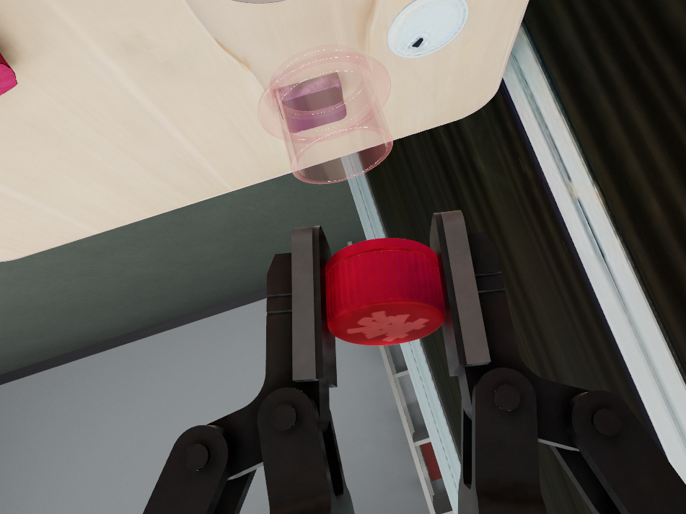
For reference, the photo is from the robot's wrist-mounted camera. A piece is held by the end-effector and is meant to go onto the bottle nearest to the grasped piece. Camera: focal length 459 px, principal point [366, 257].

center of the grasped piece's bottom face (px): [381, 268]
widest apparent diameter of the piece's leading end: 113 px
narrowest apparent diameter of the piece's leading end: 55 px
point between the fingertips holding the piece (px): [380, 256]
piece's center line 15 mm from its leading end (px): [386, 322]
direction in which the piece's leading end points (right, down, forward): [-0.07, -0.86, 0.51]
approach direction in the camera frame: [-0.29, -0.92, 0.25]
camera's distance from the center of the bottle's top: 11.0 cm
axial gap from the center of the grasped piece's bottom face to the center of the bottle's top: 24 mm
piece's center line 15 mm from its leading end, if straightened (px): [399, 323]
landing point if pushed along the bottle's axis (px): [355, 186]
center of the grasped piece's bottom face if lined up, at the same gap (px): [373, 252]

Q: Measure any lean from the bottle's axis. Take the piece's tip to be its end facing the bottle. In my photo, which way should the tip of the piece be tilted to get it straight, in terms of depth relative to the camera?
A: Toward the camera

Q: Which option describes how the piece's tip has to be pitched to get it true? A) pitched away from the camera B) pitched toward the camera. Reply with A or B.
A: B

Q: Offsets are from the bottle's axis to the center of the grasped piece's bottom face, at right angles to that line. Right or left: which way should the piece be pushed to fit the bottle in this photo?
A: It should be pushed to the left.

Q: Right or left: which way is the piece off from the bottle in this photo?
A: It's off to the right.

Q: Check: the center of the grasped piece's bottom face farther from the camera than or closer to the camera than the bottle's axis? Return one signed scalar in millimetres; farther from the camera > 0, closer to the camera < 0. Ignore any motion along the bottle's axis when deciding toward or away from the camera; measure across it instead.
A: 18

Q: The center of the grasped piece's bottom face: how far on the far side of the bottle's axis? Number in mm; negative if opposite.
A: 18
